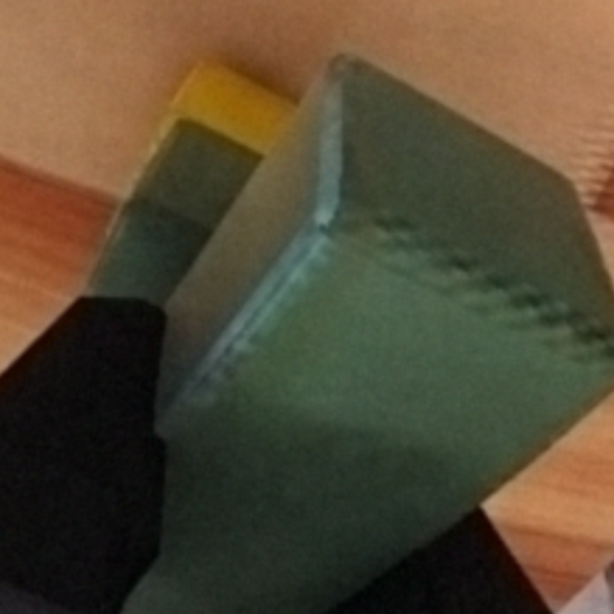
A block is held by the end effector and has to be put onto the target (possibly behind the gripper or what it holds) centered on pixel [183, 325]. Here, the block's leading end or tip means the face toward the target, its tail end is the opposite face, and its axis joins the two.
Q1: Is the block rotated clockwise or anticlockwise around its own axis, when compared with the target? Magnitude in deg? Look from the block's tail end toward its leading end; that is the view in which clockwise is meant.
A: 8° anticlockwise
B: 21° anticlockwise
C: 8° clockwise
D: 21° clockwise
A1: C
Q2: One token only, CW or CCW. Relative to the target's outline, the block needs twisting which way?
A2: CCW
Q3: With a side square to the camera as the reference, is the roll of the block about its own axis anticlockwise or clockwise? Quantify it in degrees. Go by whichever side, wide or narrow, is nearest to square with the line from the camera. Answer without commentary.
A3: Clockwise, 24°
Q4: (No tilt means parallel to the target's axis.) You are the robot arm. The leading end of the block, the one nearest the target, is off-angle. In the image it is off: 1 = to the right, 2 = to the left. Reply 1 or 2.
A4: 2
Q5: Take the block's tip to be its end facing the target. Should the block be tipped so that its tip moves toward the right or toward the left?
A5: Its tip should move toward the right.
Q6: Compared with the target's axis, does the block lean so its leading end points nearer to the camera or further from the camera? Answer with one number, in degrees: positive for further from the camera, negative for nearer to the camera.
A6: -3
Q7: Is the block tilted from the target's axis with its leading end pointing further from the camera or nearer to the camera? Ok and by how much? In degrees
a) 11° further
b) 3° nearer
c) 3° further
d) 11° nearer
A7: b
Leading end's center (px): (254, 376)
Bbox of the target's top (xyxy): [56, 195, 329, 433]
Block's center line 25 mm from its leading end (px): (231, 541)
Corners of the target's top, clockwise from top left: (113, 195), (329, 289), (243, 433), (56, 353)
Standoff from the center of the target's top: 7.9 mm
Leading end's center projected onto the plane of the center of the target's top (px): (264, 338)
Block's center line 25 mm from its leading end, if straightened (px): (216, 529)
